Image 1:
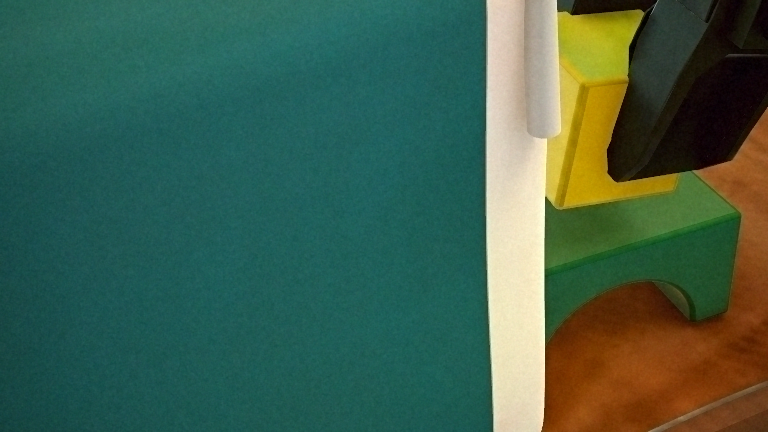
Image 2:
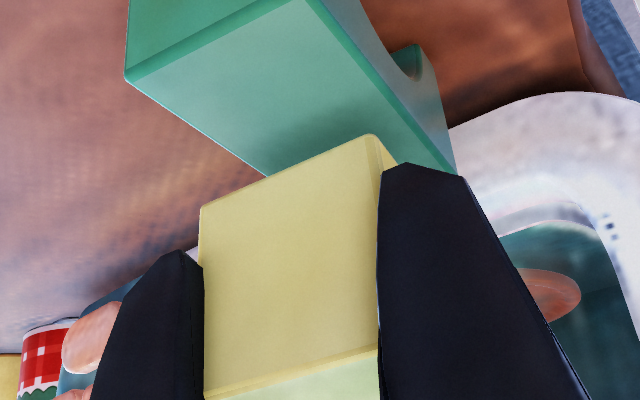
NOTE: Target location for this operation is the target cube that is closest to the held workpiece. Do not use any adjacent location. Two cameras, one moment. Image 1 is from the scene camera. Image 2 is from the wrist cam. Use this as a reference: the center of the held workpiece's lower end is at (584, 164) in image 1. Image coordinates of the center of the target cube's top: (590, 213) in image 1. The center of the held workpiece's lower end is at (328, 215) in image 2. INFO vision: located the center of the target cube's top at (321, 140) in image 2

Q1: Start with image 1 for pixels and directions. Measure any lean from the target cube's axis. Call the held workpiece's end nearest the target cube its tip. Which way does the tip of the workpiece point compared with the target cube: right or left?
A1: Left

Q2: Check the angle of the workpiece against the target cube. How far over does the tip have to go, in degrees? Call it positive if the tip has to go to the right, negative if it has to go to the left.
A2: +9°

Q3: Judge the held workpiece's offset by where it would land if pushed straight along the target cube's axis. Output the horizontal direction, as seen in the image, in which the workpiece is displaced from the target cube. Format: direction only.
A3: left

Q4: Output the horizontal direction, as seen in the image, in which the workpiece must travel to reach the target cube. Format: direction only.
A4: right

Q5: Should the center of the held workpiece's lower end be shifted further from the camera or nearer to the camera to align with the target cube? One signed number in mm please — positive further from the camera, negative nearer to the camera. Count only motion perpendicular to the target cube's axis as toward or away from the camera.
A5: -0.2
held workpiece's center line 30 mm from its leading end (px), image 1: (612, 41)
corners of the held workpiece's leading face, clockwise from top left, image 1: (495, 136), (608, 121), (677, 193), (556, 212)
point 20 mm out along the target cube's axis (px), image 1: (593, 137)
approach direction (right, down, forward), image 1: [0.07, 0.81, 0.58]
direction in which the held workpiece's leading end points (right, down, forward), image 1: [-0.08, 0.80, 0.59]
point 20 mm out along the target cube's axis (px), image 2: (334, 251)
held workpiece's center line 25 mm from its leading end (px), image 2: (344, 367)
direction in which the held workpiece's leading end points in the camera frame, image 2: [-0.08, -0.81, 0.59]
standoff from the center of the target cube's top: 13.1 mm
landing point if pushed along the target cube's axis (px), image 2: (320, 146)
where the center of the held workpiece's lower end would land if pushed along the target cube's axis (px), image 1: (582, 212)

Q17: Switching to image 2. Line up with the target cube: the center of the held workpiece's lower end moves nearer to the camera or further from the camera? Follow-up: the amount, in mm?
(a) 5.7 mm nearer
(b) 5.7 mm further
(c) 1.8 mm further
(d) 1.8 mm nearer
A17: d

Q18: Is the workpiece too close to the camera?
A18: No.
